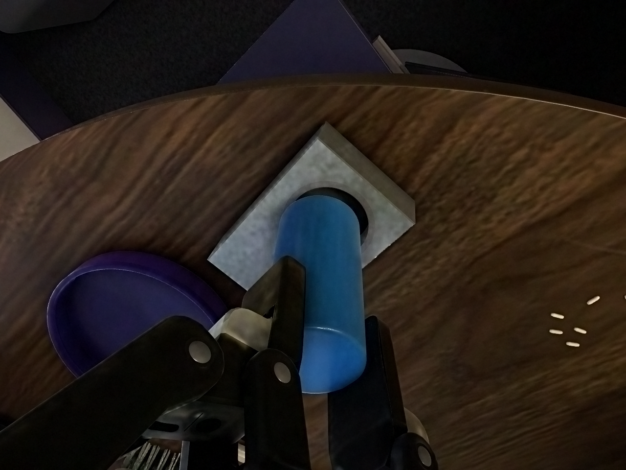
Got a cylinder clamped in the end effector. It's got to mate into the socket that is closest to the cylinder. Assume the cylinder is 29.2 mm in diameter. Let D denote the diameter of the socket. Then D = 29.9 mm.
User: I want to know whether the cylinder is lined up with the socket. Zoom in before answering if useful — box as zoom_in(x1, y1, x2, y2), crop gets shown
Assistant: zoom_in(140, 100, 470, 430)
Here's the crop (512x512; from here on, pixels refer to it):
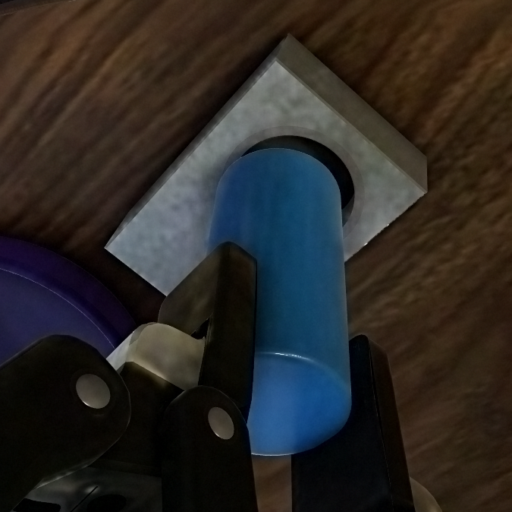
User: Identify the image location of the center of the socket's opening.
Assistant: (291, 193)
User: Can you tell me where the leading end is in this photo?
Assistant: (278, 198)
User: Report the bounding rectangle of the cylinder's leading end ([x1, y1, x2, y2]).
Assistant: [216, 146, 340, 245]
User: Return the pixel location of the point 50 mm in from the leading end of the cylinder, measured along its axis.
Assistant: (269, 363)
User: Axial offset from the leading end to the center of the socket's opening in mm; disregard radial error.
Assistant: 3.9 mm
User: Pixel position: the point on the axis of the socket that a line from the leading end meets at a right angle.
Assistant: (289, 200)
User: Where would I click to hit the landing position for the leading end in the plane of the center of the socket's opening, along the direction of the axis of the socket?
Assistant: (280, 190)
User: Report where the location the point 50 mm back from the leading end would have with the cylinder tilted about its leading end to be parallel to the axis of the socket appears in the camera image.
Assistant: (233, 329)
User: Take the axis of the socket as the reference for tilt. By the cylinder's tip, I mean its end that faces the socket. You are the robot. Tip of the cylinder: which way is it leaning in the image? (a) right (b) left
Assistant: b
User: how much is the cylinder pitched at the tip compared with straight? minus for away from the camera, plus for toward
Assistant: +7°
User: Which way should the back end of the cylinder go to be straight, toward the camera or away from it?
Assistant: Toward the camera, by 7°.
